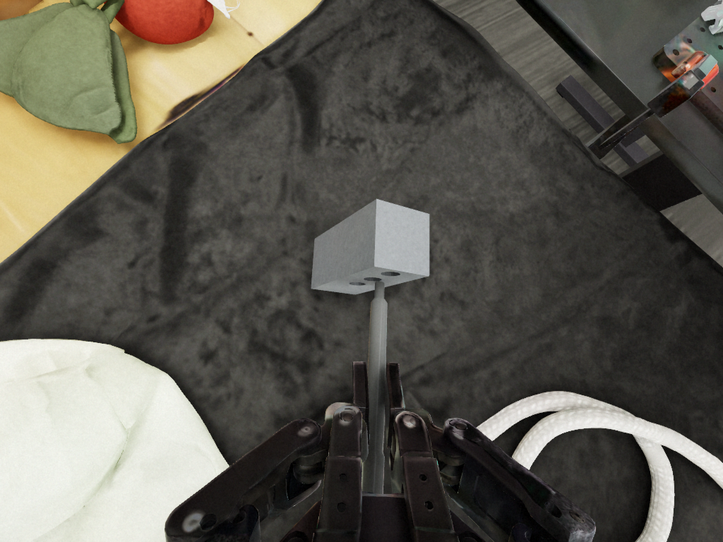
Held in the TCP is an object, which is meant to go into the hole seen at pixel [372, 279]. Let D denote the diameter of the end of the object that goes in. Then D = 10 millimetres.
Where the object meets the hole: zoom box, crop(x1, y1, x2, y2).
crop(340, 240, 440, 340)
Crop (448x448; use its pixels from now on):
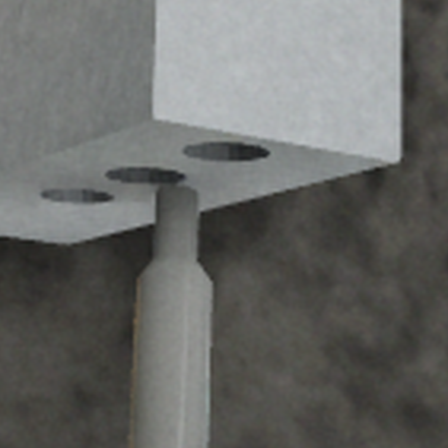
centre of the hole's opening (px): (145, 175)
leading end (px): (177, 194)
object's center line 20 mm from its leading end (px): (172, 330)
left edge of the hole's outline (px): (104, 174)
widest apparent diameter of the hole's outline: 82 px
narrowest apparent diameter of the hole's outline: 17 px
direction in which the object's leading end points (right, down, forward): [0.06, -0.89, 0.46]
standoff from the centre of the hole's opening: 1.3 mm
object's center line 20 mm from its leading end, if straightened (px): (172, 338)
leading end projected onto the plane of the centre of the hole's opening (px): (177, 185)
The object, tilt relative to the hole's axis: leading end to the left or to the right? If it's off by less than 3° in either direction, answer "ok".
ok
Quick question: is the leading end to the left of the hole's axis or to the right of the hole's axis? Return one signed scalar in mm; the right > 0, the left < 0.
+4.4
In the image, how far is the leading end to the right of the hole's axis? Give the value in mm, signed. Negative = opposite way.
+4.4
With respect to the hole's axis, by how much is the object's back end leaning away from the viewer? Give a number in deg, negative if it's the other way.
-14
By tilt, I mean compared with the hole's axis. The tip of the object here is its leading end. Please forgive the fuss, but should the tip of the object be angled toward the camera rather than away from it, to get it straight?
Yes
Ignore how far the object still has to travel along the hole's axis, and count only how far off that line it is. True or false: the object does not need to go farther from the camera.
True
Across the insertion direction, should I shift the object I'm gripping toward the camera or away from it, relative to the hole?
I should shift it toward the camera.
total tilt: 14°
